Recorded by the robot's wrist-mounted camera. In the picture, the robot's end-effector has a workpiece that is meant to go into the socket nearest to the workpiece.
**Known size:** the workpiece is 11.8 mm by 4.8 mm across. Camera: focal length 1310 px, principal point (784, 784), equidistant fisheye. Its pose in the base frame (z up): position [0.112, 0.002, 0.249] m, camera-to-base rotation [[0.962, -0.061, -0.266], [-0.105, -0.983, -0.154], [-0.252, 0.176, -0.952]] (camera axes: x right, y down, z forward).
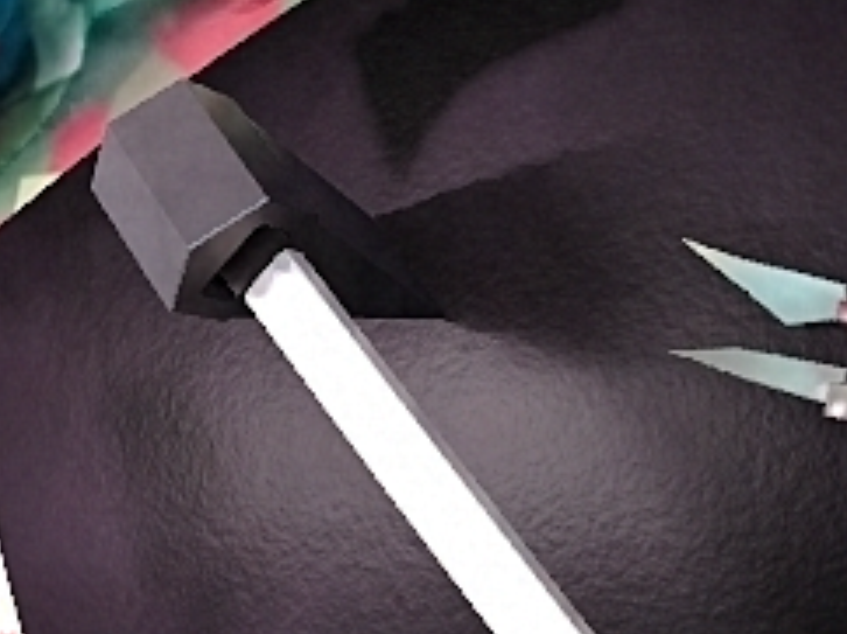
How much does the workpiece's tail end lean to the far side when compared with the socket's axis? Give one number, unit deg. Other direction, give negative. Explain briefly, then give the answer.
If it were straight, the workpiece would be seen about 58° from end-on
It's seen about 61° from end-on
Its tail end leans 61 - 58 = 3° to the far side, so its leading end points to the near side
=> +3

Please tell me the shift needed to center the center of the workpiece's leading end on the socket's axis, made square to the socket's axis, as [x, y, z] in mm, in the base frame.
[-1.4, -0.9, 2.7]

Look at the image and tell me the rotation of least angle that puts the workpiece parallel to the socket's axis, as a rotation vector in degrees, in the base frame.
[-3, -2, 0]

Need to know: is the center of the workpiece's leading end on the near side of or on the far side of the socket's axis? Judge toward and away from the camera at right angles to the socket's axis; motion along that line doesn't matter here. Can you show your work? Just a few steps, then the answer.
Leading end at (270, 272), socket at (245, 263)
Gap along the axis ≈ 3.2 mm
Pushed straight in, it lands at (261, 259)
Its miss has a component of 5.8 px to the far side
Scale that way ≈ 3.12 px/mm
Offset = 5.8 / 3.12 = 1.9 mm
=> far side

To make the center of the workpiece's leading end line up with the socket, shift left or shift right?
left

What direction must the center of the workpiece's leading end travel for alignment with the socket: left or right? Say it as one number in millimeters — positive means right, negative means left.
-2.6

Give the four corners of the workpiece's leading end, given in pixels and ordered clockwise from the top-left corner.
(283, 245), (300, 247), (257, 298), (240, 296)

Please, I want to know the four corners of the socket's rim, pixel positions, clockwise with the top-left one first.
(260, 222), (294, 233), (231, 302), (196, 295)

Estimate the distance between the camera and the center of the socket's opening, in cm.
22.7 cm
